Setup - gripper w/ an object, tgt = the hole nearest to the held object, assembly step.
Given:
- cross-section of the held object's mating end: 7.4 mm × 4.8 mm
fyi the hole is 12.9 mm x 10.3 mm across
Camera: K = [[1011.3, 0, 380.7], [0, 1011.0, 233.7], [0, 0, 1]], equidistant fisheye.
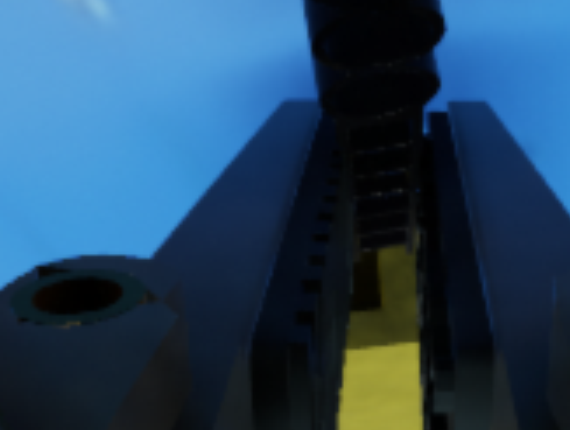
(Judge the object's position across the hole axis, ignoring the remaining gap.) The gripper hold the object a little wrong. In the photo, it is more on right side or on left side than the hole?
Right side
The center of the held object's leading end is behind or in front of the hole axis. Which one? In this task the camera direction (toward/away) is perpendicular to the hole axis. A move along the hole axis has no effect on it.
Behind
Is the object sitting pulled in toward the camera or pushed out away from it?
Pushed out away from the camera, 1.4 mm.
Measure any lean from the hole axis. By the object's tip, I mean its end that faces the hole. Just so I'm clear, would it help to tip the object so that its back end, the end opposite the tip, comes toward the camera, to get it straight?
No
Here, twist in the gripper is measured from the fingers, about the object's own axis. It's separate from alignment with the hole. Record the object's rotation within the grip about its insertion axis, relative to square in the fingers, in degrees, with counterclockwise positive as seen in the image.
+10°
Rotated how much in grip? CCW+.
+10°
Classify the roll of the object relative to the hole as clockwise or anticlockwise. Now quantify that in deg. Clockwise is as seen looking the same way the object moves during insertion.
3° anticlockwise
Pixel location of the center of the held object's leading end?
x=380, y=240
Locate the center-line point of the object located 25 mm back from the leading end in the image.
x=378, y=164
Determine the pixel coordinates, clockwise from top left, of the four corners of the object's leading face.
x=347, y=226, x=407, y=217, x=414, y=253, x=354, y=263
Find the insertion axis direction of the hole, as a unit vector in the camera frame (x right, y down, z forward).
[0.03, 0.51, 0.86]
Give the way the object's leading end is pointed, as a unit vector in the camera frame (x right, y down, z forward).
[0.01, 0.30, 0.95]
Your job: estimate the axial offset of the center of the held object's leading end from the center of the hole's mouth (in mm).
5.8
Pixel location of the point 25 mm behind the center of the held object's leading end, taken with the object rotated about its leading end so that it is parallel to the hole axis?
x=373, y=114
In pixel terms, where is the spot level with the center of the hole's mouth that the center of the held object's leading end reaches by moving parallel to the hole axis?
x=382, y=263
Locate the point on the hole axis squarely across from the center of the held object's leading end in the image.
x=328, y=255
